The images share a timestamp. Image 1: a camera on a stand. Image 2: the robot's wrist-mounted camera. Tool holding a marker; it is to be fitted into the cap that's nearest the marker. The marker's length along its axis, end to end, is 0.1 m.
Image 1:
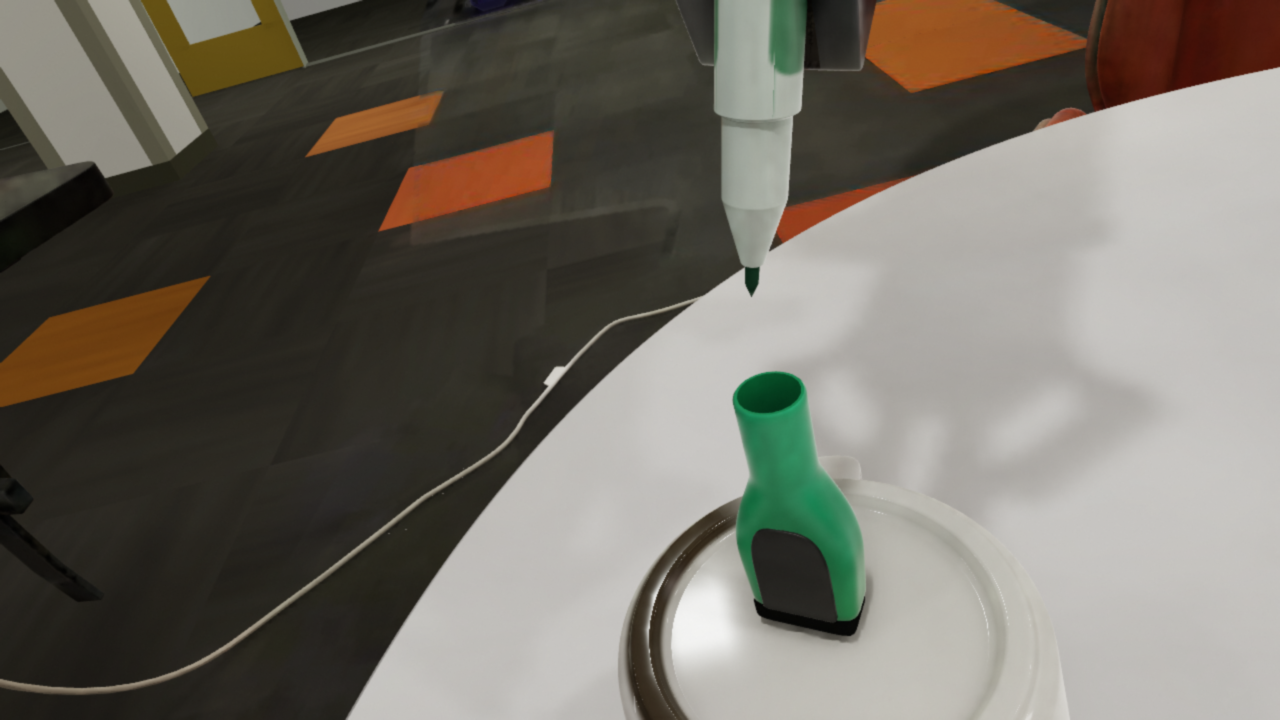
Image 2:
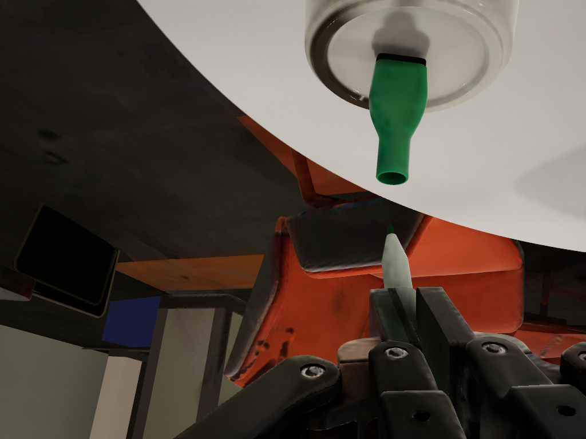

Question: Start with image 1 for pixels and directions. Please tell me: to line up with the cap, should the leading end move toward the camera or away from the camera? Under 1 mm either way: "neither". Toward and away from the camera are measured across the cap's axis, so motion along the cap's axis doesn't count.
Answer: neither
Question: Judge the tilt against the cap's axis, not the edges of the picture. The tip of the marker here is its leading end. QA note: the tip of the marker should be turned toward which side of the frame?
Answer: Right
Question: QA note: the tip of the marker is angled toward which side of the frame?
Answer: Left
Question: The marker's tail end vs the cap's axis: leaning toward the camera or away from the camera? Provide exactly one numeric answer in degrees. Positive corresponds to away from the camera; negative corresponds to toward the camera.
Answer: 3
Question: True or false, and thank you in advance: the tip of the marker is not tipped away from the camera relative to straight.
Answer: True
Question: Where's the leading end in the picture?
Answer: [751, 297]
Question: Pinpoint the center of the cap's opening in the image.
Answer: [768, 392]
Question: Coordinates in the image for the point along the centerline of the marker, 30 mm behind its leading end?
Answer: [758, 65]
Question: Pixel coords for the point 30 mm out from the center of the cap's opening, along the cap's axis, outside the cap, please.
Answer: [730, 205]
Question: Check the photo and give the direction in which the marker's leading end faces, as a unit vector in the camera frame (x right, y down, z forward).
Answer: [0.04, 0.86, 0.51]
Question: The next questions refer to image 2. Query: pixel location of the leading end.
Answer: [389, 221]
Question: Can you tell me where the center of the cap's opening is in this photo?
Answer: [392, 178]
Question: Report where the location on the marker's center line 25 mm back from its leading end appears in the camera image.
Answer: [399, 293]
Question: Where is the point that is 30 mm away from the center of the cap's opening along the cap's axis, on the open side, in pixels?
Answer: [386, 262]
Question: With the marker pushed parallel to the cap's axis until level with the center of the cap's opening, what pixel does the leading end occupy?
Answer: [392, 177]
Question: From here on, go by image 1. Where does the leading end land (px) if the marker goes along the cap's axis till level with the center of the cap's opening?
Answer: [770, 390]
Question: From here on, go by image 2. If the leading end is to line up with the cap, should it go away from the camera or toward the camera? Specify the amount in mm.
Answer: away, 0.5 mm
